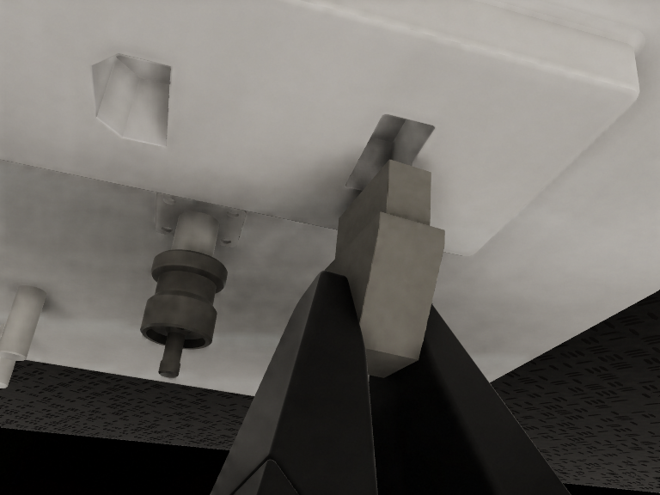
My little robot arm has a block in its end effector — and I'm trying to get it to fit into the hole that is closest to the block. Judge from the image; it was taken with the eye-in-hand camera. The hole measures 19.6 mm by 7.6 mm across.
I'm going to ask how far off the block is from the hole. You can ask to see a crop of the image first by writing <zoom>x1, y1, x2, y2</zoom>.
<zoom>240, 50, 590, 400</zoom>
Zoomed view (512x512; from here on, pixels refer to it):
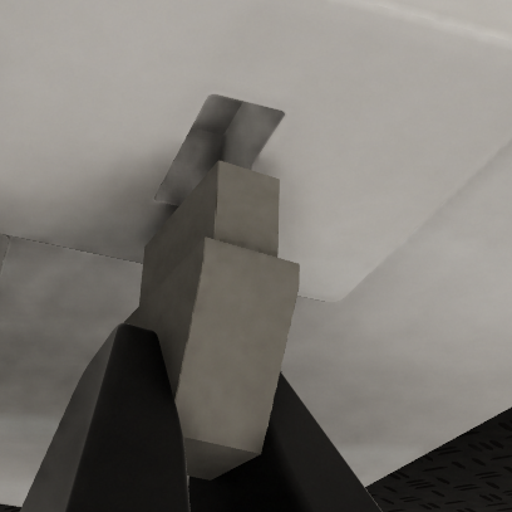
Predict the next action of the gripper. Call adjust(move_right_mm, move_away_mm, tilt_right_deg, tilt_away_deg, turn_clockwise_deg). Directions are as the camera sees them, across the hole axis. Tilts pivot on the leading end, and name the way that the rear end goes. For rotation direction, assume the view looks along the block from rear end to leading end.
adjust(0.3, -3.4, 0, 1, -7)
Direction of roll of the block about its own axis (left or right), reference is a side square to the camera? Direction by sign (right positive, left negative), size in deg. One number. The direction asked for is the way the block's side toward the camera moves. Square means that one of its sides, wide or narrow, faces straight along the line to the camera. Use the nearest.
24
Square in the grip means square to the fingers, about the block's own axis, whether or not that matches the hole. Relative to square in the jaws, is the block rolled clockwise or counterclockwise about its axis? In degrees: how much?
counterclockwise, 1 degree
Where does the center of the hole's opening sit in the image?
(214, 160)
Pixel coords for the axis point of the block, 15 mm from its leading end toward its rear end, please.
(199, 349)
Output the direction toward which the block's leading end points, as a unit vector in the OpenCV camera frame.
[0.09, -0.88, 0.46]
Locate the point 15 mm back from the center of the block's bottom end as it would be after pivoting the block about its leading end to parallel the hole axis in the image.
(198, 349)
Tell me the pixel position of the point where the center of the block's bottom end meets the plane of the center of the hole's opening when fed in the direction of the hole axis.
(210, 179)
